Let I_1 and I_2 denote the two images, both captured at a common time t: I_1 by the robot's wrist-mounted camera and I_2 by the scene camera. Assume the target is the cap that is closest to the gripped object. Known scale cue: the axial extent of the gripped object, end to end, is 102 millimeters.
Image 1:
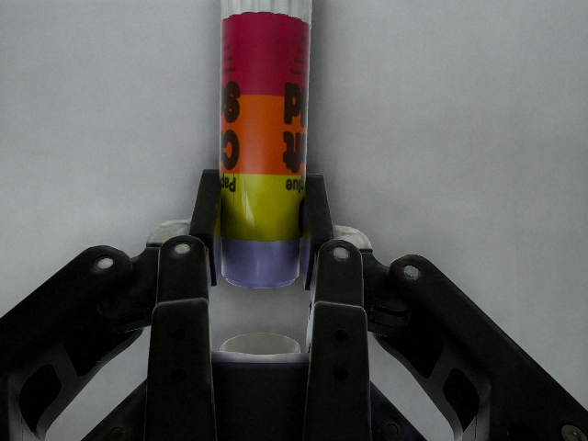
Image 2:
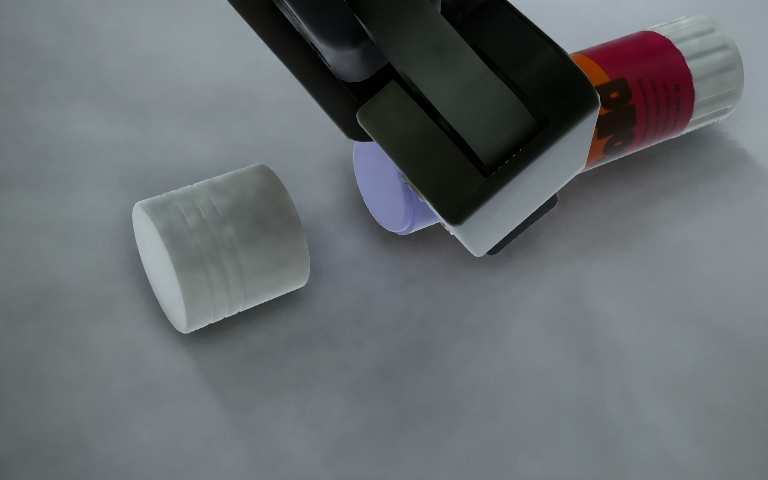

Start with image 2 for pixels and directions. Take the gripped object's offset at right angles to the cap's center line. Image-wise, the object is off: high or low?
High
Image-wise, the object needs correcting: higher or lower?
Lower
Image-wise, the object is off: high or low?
High
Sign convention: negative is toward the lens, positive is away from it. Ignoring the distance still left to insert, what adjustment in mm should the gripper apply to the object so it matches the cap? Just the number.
1
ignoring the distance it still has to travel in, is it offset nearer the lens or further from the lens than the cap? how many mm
nearer the lens, 1 mm
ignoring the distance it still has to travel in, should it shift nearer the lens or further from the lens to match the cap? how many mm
further from the lens, 1 mm
